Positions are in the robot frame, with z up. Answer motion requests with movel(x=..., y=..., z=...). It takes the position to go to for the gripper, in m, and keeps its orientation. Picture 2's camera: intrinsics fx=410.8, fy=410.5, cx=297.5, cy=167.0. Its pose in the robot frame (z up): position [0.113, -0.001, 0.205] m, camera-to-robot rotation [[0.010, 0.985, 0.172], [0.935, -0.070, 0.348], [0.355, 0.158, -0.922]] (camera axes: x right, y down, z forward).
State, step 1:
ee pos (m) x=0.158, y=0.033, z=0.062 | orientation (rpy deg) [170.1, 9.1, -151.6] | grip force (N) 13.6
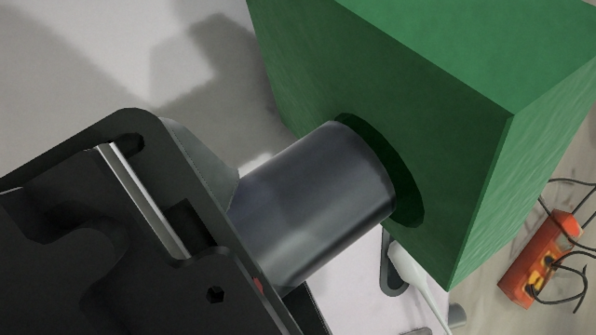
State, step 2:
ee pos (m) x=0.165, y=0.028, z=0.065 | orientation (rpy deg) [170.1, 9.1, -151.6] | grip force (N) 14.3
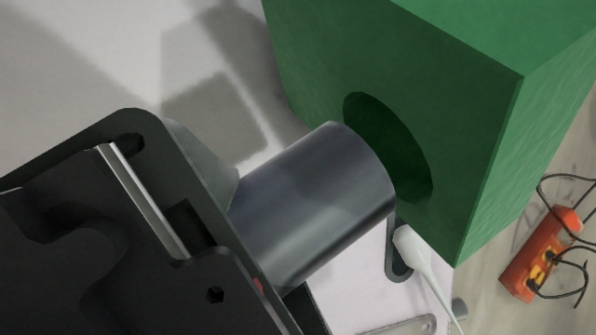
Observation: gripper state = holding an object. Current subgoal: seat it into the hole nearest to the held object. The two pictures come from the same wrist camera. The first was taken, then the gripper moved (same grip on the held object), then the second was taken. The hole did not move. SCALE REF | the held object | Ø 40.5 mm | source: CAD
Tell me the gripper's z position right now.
0.065 m
